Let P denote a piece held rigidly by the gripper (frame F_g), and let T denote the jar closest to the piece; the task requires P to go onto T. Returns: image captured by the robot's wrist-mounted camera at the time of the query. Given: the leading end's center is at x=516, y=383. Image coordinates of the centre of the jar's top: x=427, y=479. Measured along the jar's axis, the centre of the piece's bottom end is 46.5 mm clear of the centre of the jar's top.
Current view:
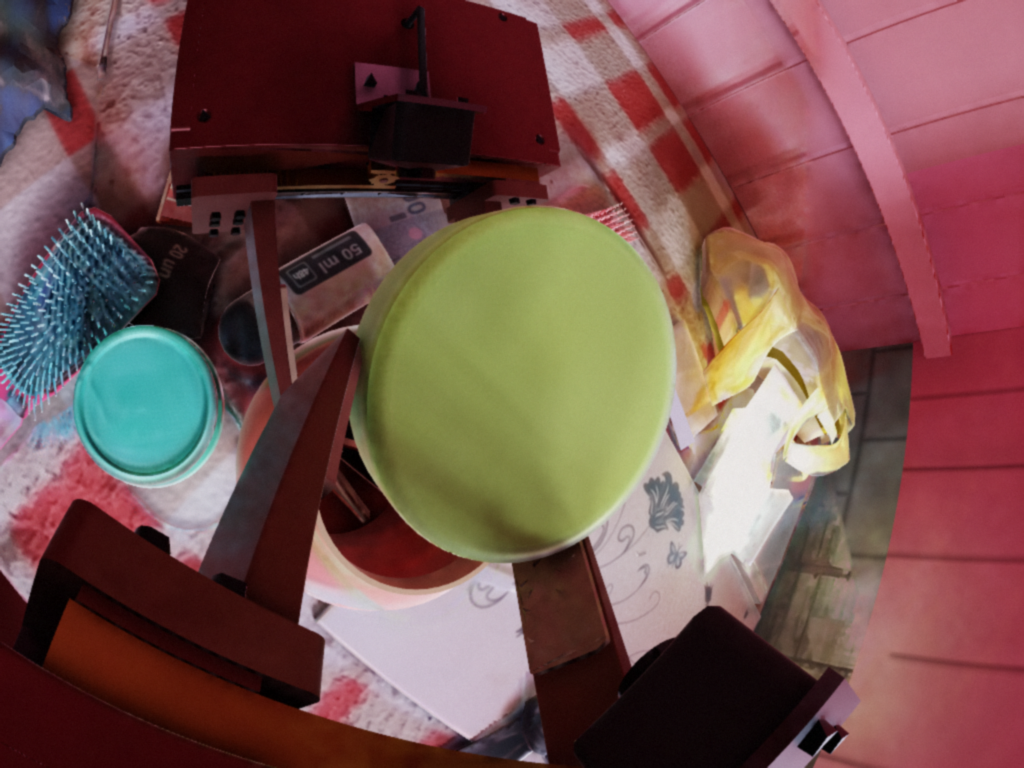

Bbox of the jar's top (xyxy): [308, 361, 525, 595]
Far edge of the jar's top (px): x=526, y=477
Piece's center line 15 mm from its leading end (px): x=549, y=395
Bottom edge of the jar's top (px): x=427, y=595
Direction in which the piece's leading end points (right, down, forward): [-0.50, -0.19, 0.85]
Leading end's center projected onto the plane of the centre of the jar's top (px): x=435, y=395
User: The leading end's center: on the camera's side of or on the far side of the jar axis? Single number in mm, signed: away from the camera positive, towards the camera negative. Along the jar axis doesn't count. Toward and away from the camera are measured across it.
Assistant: +2
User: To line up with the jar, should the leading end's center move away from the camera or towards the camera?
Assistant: Towards
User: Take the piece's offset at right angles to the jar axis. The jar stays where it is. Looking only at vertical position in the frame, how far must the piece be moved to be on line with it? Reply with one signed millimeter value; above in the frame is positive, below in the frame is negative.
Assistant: -28 mm
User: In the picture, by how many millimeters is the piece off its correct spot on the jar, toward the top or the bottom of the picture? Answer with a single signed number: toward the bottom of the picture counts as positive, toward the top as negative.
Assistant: -28 mm
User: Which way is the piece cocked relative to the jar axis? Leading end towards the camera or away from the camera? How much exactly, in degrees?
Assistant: Away, 3°
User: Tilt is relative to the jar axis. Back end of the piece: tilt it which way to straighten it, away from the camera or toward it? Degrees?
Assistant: Away from the camera, 3°
